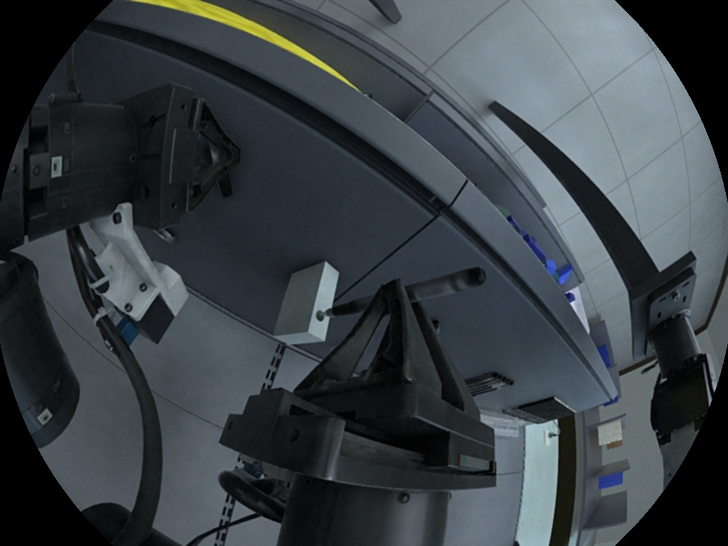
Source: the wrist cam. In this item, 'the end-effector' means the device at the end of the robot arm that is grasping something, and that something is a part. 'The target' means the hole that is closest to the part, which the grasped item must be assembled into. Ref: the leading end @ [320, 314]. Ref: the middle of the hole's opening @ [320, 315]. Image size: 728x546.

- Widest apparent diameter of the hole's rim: 12 px
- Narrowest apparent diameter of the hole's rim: 8 px
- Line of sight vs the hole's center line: 46.6°
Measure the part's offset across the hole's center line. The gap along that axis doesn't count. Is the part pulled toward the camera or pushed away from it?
pulled
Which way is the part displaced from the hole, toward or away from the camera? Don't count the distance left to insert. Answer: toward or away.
toward
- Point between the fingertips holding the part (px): [399, 292]
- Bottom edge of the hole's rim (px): [321, 321]
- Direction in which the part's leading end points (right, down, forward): [-0.65, 0.24, 0.72]
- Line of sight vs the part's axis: 31.4°
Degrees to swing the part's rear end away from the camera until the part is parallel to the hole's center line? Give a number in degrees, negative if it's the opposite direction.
15.2
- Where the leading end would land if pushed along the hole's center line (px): [314, 316]
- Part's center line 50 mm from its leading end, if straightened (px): [371, 304]
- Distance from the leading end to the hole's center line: 7.0 mm
